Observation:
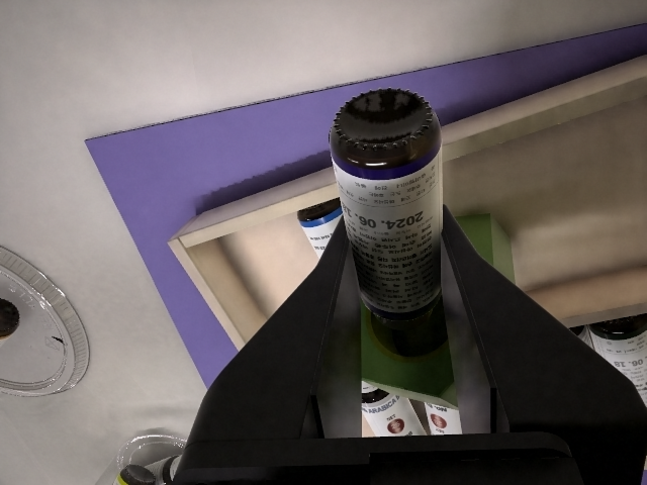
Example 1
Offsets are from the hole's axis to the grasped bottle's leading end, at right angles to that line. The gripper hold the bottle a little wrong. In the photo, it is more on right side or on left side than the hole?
Left side
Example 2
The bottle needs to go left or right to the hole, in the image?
Right
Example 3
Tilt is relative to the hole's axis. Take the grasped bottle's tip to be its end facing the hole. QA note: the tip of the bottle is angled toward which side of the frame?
Left
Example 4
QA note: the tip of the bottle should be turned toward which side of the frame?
Right
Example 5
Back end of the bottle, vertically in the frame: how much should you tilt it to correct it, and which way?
15°, down
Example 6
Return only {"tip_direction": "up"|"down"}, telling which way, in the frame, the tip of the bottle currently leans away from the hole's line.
{"tip_direction": "down"}
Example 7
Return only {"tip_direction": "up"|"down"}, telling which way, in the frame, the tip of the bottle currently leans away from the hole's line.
{"tip_direction": "down"}
